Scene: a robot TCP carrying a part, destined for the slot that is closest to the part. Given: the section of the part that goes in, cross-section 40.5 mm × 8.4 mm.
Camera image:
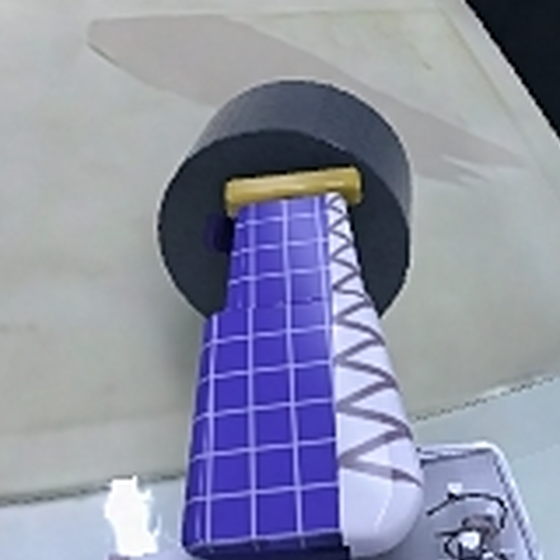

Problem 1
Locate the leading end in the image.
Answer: (292, 181)

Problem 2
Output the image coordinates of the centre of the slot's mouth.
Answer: (281, 248)

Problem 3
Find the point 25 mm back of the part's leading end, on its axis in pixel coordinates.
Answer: (295, 239)

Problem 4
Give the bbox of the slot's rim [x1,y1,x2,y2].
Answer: [211, 215, 352, 279]

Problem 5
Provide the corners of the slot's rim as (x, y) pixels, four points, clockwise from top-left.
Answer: (216, 215), (352, 245), (344, 279), (211, 249)

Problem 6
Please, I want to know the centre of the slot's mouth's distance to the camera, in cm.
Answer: 26.4 cm

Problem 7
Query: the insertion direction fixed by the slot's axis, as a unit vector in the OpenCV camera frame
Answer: [0.10, -0.36, 0.93]

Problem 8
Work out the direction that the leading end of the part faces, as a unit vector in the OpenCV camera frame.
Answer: [-0.08, -0.58, 0.81]

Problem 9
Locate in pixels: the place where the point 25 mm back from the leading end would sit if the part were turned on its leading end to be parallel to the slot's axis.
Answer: (279, 221)

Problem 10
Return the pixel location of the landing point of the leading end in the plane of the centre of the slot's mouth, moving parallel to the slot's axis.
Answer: (295, 171)

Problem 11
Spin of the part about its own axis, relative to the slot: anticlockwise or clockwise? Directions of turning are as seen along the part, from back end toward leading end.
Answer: Anticlockwise

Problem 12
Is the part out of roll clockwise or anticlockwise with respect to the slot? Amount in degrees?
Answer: 15.5° anticlockwise

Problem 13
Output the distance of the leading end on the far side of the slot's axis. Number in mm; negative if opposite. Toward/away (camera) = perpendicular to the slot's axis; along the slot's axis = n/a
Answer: -29

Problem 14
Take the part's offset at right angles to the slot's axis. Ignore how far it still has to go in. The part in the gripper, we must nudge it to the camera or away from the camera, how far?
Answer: Away from the camera, 29 mm.

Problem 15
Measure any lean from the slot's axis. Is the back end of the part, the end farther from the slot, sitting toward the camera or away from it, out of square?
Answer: Away from it

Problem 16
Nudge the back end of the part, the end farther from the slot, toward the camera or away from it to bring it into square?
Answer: Toward the camera
